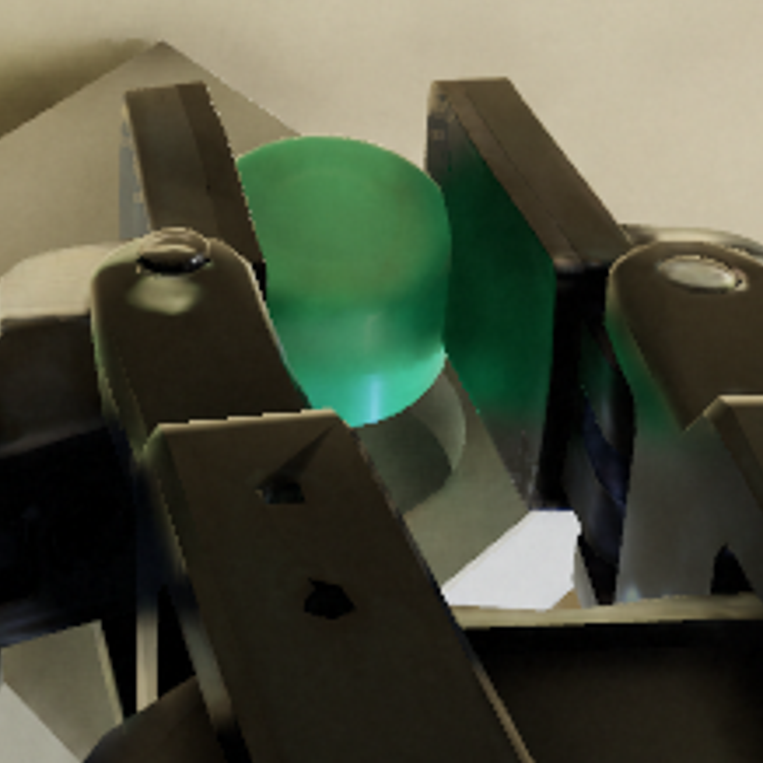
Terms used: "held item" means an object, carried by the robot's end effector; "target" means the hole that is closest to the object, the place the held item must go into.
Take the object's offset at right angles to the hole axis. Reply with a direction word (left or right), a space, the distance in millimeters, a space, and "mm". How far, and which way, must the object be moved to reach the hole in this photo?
right 2 mm

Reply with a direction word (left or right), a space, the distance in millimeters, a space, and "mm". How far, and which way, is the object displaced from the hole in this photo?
left 2 mm

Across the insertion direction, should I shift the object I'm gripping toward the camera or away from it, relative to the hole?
I should shift it toward the camera.

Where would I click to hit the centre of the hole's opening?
x=331, y=418

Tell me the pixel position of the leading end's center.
x=316, y=332

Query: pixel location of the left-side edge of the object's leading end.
x=189, y=320

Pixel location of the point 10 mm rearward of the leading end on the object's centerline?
x=322, y=256

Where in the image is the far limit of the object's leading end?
x=324, y=241

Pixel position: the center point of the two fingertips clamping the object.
x=308, y=184

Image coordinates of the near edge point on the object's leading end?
x=308, y=431

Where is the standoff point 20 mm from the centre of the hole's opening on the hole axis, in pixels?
x=343, y=271

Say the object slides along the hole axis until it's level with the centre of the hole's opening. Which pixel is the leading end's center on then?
x=313, y=380

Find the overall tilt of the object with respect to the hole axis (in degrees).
1
